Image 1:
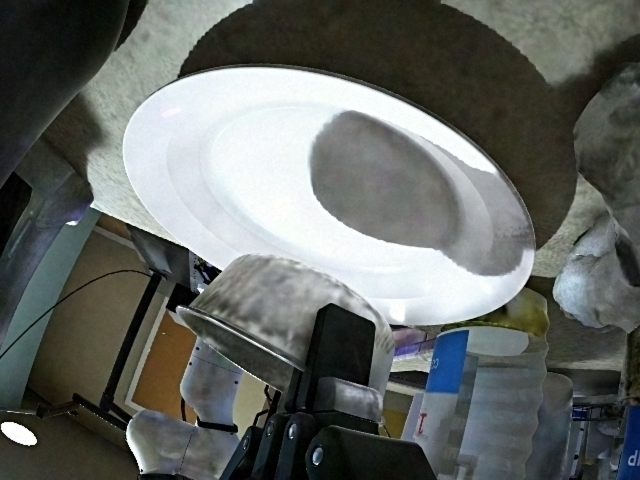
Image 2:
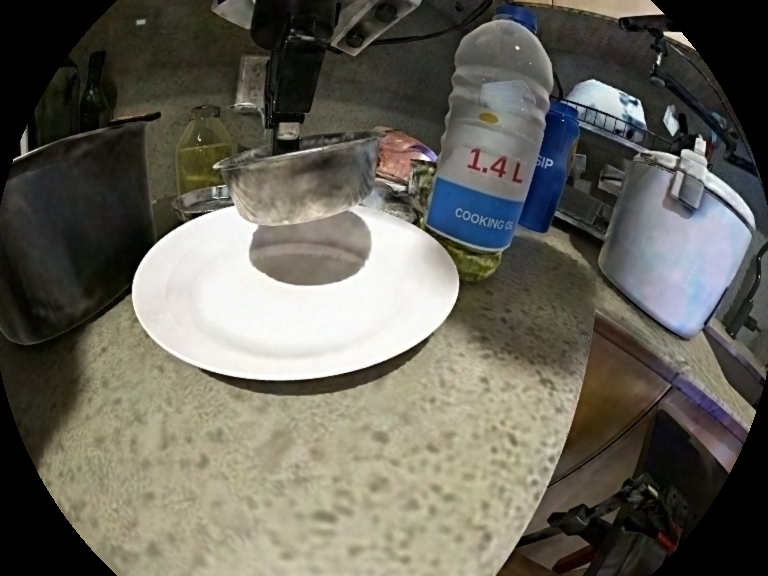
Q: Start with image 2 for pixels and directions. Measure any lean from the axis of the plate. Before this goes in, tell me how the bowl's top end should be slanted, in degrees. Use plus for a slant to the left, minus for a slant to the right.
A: -13°
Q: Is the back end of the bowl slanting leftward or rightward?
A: It slants leftward.
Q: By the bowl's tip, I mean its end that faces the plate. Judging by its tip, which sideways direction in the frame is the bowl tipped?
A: Right
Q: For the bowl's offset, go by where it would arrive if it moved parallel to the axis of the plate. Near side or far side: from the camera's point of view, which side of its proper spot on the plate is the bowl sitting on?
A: Far side
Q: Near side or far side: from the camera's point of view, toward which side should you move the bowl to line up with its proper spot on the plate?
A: Near side
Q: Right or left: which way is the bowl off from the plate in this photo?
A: It's off to the right.
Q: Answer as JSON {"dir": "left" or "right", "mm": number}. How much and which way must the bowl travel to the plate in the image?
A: {"dir": "left", "mm": 8}
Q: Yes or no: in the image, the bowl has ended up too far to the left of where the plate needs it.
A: No
